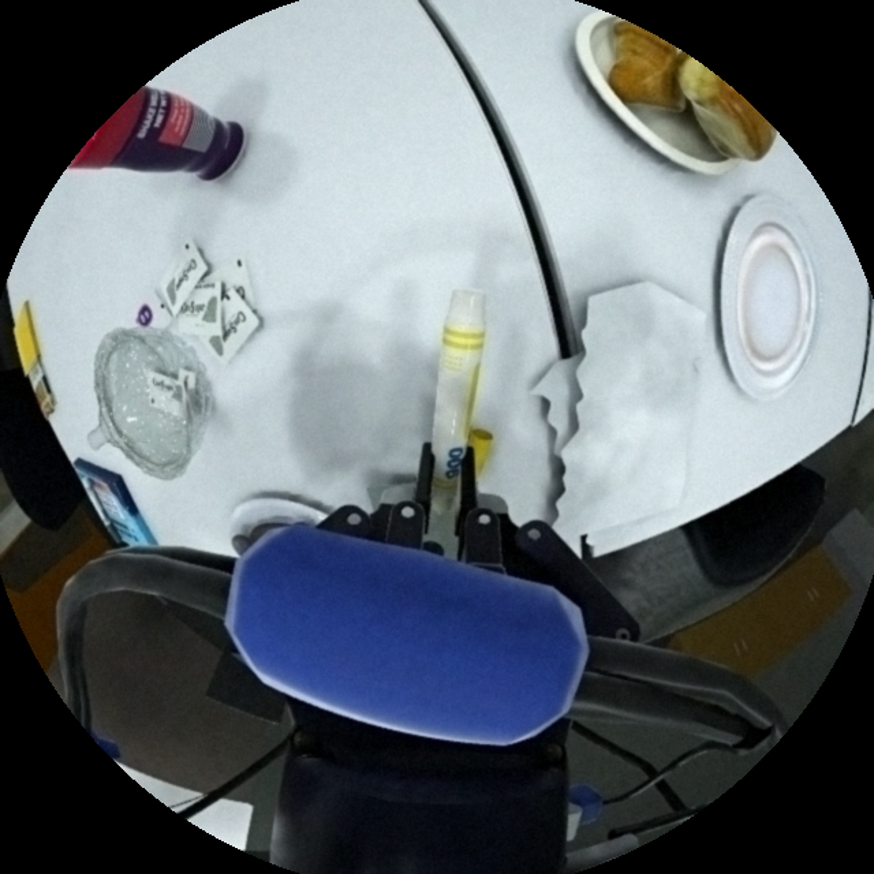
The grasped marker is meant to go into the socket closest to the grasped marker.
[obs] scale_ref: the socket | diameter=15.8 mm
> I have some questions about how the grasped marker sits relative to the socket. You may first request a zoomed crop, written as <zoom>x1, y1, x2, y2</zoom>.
<zoom>330, 420, 510, 600</zoom>
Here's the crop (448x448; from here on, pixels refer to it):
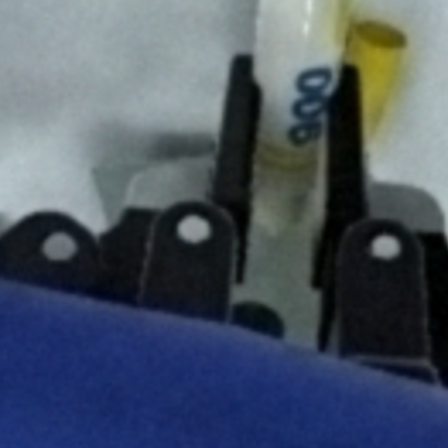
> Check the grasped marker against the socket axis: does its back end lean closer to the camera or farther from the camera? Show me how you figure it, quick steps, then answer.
If it were straight, the grasped marker would be seen about 47° from end-on
It's seen about 40° from end-on
Its back end leans 47 - 40 = 7° closer to the camera, so its leading end points farther from the camera
Answer: closer
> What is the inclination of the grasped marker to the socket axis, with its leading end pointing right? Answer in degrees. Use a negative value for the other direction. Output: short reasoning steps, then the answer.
Leading end at (273, 232)
50 mm back along its center line: (300, 42)
If it were straight, that would be at (323, 29)
The difference has a component of 19.6 px left
At about 5.77 px/mm, that's 19.6 / 5.77 = 3.4 mm
Its back end leans asin(3.4 / 50) = 4° that way, so its leading end points right
Answer: +4
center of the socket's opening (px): (252, 326)
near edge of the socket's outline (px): (245, 351)
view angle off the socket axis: 40°
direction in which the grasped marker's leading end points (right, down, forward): [-0.08, 0.81, 0.59]
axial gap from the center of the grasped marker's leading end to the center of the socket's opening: 31.6 mm
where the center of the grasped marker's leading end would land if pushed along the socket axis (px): (250, 324)
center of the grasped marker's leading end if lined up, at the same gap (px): (276, 234)
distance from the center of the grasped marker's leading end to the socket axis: 0.8 mm
